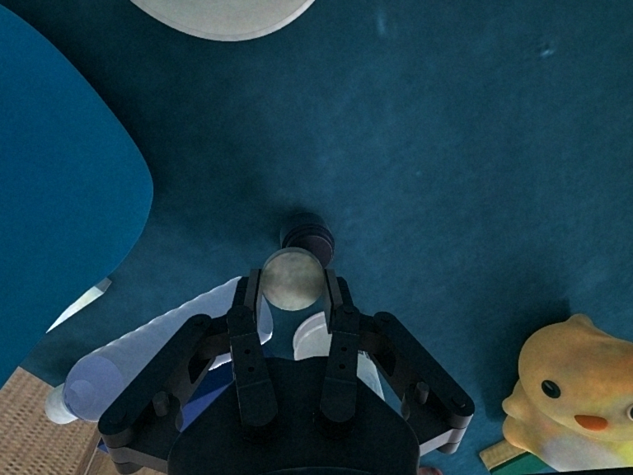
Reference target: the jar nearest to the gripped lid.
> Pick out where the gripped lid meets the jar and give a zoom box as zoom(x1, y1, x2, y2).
zoom(200, 190, 370, 360)
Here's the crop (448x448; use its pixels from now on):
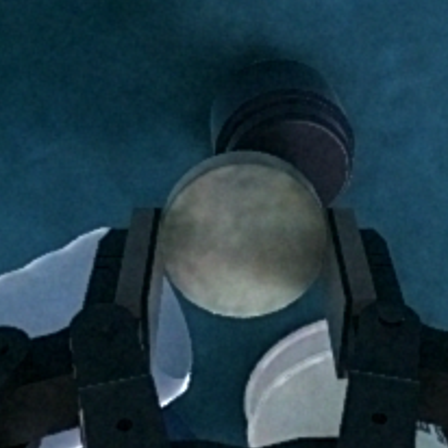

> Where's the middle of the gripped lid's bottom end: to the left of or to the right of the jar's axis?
left

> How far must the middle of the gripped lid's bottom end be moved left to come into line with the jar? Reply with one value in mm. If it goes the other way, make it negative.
-15.1

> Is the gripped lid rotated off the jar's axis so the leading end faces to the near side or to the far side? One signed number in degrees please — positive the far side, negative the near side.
12

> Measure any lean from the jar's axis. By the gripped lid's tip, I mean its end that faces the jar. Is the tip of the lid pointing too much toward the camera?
No

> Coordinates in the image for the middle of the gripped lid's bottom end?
[243, 226]

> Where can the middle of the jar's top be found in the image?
[291, 173]

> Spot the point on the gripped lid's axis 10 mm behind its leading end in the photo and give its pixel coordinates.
[244, 242]

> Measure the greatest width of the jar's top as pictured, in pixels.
127 px

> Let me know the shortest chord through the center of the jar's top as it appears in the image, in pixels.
107 px

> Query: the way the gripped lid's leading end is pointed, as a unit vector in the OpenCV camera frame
[-0.09, -0.27, 0.96]

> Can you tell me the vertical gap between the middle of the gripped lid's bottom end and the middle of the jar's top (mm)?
18.8 mm

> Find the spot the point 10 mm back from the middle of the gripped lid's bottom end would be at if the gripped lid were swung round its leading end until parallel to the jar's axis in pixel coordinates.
[247, 249]

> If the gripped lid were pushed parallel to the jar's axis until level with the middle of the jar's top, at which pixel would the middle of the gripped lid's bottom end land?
[236, 186]

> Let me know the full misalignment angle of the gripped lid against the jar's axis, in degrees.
12°
